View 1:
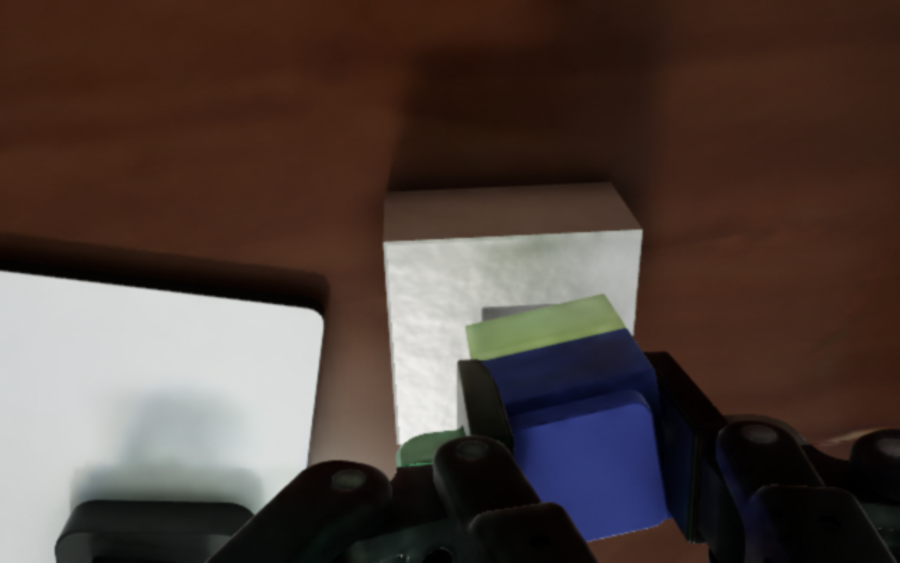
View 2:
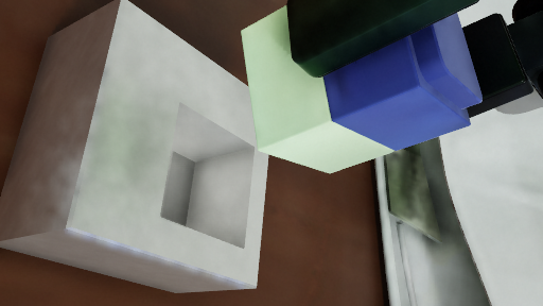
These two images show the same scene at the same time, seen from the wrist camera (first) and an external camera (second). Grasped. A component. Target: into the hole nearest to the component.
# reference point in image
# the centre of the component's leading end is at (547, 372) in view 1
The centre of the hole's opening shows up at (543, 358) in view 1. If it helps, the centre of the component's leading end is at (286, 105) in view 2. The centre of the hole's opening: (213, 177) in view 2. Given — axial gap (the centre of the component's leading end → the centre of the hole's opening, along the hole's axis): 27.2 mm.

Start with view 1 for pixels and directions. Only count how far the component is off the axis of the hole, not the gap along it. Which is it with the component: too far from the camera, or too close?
Too close to the camera, 14 mm.
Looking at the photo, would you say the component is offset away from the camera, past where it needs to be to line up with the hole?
No
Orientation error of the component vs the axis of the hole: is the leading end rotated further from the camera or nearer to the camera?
Further
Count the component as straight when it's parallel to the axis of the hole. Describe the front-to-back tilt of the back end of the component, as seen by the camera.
Leaning toward the camera
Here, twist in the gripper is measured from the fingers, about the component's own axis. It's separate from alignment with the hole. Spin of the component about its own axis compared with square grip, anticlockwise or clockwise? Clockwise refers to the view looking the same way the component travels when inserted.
Anticlockwise
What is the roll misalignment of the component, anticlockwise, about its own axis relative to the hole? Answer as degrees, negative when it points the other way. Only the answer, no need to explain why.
+11.2
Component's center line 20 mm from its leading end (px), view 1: (563, 414)
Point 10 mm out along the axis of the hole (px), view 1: (549, 379)
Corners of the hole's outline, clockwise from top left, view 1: (481, 307), (608, 300), (600, 405), (482, 412)
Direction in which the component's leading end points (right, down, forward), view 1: [-0.05, -0.33, 0.94]
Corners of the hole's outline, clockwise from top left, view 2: (179, 101), (254, 147), (244, 249), (159, 216)
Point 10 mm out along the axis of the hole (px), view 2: (240, 171)
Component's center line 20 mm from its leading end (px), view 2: (354, 76)
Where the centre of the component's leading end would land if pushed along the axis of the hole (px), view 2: (210, 128)
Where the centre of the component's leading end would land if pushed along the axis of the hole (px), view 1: (530, 313)
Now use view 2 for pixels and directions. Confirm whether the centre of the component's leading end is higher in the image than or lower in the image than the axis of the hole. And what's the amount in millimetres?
14 mm higher
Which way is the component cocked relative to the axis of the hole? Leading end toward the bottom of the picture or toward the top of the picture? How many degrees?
6.5° down
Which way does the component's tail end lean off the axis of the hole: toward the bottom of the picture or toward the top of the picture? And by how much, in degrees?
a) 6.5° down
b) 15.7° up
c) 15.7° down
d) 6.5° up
d
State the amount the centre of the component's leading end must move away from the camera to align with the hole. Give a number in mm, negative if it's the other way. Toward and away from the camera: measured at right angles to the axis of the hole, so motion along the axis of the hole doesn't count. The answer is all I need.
-4
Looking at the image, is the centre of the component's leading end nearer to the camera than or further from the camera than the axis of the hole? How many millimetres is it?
4 mm further
